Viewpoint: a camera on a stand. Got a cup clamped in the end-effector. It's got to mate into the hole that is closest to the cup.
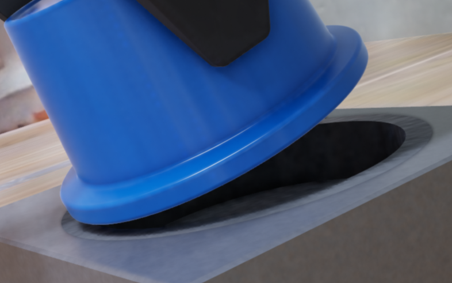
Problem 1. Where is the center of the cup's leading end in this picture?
(216, 125)
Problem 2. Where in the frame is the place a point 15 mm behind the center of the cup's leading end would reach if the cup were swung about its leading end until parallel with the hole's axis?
(201, 66)
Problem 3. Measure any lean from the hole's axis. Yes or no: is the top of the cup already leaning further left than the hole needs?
yes
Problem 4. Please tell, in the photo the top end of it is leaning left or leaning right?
left
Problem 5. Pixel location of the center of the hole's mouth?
(245, 168)
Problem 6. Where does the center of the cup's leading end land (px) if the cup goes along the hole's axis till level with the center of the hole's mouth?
(230, 178)
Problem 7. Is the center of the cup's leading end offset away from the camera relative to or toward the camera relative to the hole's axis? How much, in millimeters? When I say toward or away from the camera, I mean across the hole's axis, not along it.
toward, 7.2 mm
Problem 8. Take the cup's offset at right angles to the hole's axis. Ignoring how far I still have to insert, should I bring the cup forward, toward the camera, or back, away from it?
I should bring it back.
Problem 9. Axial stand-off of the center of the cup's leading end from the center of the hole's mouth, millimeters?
13.7 mm
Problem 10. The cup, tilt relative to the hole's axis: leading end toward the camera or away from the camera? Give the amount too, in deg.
away, 8°
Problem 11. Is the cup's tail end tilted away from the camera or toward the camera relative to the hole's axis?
toward
